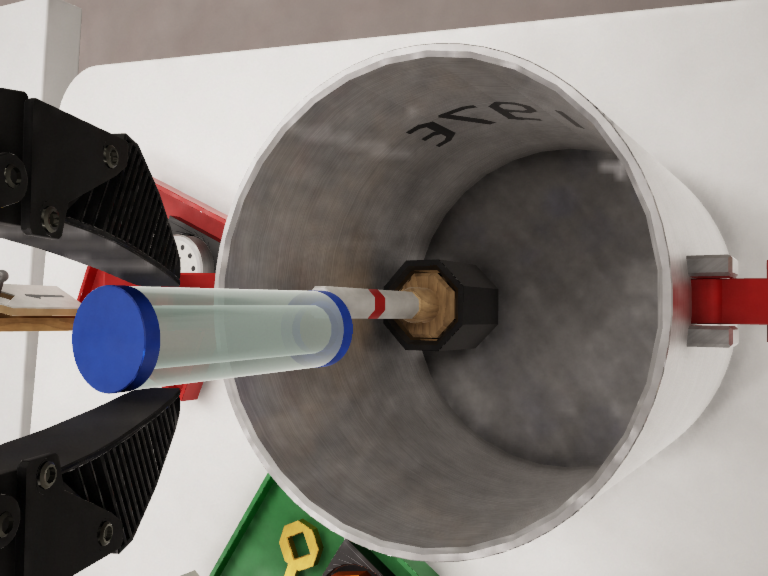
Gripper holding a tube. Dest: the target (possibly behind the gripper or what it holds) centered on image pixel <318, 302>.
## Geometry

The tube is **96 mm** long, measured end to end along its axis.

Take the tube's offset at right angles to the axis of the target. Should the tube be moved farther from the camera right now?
Yes
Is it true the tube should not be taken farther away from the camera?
No
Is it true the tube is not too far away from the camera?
Yes
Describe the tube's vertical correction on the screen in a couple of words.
Move it up
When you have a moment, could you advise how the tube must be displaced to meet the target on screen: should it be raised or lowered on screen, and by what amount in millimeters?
Raised, 9.7 mm
